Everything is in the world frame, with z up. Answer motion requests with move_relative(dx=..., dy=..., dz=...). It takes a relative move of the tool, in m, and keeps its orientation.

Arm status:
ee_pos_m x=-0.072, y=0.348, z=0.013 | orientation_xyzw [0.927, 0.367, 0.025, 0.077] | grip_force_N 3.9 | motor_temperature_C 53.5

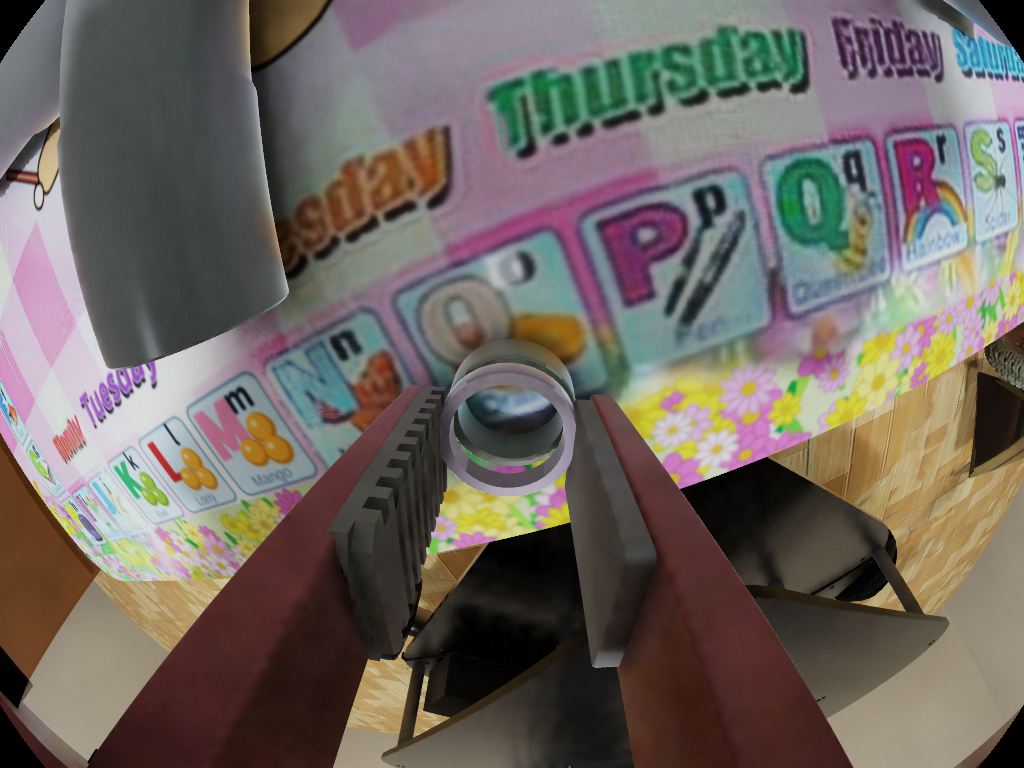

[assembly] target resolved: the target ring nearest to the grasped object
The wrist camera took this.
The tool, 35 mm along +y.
move_relative(dx=0.000, dy=0.035, dz=0.000)
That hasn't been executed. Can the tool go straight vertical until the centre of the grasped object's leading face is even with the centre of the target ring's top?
move_relative(dx=0.000, dy=0.000, dz=-0.004)
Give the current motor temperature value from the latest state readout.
53.5 C
